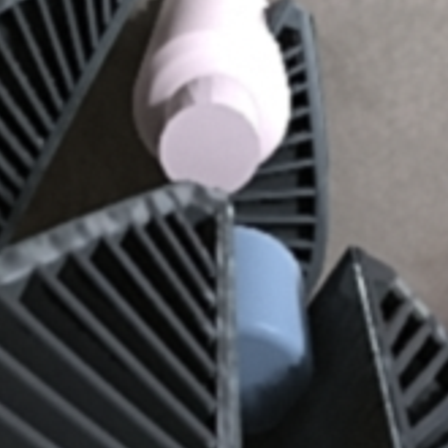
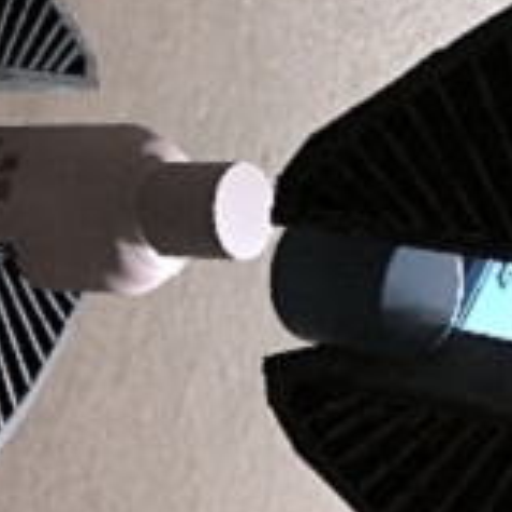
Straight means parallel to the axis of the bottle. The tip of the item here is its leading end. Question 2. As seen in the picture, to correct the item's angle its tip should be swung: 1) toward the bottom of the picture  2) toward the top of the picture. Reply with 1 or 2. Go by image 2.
1

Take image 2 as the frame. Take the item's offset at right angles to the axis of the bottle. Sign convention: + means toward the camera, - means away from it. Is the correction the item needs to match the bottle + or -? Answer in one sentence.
The correction is -.

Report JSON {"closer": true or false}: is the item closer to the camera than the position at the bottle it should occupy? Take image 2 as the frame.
{"closer": true}

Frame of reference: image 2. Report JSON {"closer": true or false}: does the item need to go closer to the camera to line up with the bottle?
{"closer": false}

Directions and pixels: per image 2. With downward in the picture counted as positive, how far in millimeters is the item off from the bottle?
+7 mm

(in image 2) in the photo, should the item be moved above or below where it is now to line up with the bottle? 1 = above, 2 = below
1

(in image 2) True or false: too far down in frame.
True

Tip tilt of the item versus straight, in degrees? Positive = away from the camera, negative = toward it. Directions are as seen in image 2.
+8°

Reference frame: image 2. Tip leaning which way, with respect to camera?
Away from the camera.
